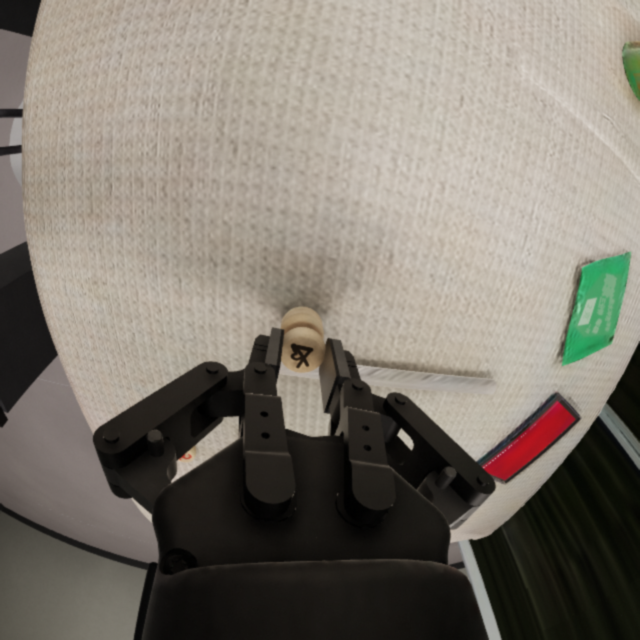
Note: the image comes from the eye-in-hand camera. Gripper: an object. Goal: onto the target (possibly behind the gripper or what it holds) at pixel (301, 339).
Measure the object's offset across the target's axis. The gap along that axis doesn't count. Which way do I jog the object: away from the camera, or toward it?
toward
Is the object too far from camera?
Yes
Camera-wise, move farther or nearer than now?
Nearer
